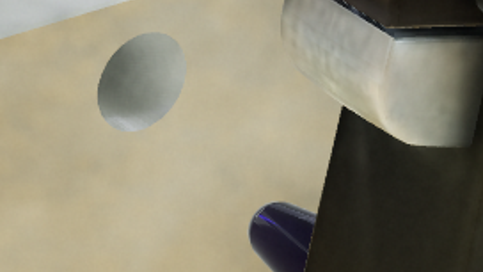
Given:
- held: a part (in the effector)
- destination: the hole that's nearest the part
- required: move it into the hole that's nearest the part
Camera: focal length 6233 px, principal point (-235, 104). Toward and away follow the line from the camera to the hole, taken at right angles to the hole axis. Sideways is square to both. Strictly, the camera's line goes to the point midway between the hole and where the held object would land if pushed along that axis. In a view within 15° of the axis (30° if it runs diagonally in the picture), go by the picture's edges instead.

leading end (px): (265, 222)
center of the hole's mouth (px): (141, 82)
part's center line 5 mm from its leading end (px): (295, 243)
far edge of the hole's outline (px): (174, 104)
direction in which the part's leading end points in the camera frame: [-0.51, -0.39, 0.77]
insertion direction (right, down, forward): [-0.52, -0.39, 0.77]
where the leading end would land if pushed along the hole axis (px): (128, 127)
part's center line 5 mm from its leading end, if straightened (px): (295, 243)

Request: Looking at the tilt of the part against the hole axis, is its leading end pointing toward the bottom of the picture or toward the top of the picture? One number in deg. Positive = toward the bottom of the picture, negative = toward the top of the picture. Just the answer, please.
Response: 0

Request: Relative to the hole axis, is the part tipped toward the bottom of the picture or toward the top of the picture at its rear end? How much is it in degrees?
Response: 0 degrees

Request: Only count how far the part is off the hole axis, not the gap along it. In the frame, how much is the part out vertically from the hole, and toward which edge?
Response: 4 mm, toward the bottom edge

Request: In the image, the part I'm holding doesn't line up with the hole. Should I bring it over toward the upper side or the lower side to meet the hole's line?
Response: upper
